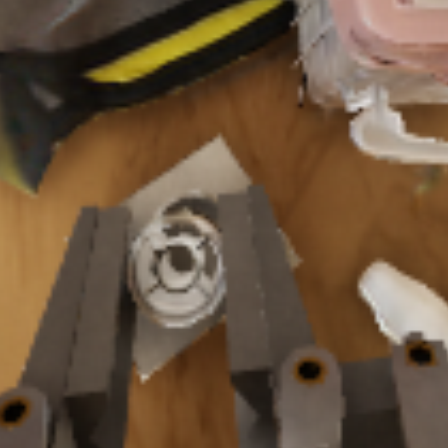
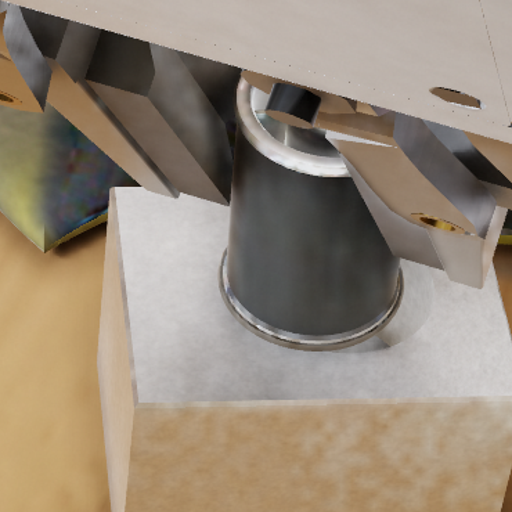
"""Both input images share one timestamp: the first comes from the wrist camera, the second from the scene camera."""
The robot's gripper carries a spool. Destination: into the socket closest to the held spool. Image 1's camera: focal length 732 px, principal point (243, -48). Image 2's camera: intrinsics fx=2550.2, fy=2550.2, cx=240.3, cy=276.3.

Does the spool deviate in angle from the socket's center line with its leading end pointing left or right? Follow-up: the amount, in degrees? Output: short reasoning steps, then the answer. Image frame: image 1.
Leading end at (183, 256)
30 mm back along its center line: (178, 267)
If it were straight, that would be at (179, 258)
The difference has a component of 1.0 px left
At about 4.18 px/mm, that's 1.0 / 4.18 = 0.2 mm
Its rear end leans asin(0.2 / 30) = 0° that way
Final answer: 0°
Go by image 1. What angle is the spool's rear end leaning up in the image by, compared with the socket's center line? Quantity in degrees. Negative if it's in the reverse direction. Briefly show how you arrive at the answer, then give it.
Leading end at (183, 256)
30 mm back along its center line: (178, 267)
If it were straight, that would be at (179, 258)
The difference has a component of 9.0 px down in the image
At about 4.56 px/mm, that's 9.0 / 4.56 = 2.0 mm
Its rear end leans asin(2.0 / 30) = 4° that way, so its leading end points up in the image
Final answer: -4
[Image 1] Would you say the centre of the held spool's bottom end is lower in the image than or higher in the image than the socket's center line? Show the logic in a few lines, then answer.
Leading end at (183, 256), socket at (193, 240)
Gap along the axis ≈ 2.6 mm
Pushed straight in, it lands at (184, 256)
Its miss has a component of 16.1 px down in the image
Scale that way ≈ 3.84 px/mm
Offset = 16.1 / 3.84 = 4.2 mm
Final answer: lower
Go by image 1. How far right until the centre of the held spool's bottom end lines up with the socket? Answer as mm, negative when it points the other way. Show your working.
Leading end at (183, 256), socket at (193, 240)
Gap along the axis ≈ 2.6 mm
Pushed straight in, it lands at (184, 256)
Its miss has a component of 9.2 px left
Scale that way ≈ 3.54 px/mm
Offset = 9.2 / 3.54 = 2.6 mm
Final answer: 2.6
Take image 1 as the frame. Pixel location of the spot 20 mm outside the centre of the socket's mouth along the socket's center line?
(192, 239)
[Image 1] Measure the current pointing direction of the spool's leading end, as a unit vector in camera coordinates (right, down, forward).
[-0.03, 0.31, 0.95]
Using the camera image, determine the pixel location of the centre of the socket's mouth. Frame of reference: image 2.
(339, 283)
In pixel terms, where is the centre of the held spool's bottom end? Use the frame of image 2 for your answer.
(310, 281)
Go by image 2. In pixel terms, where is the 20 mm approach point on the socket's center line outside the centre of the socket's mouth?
(357, 175)
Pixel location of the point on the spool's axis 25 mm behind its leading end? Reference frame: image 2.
(325, 148)
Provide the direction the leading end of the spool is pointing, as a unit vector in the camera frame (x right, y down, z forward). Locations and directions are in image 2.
[-0.05, 0.68, 0.74]
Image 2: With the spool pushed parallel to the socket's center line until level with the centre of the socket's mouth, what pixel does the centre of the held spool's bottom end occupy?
(308, 294)
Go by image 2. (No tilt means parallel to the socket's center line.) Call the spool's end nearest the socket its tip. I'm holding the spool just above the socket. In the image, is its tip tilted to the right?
Yes
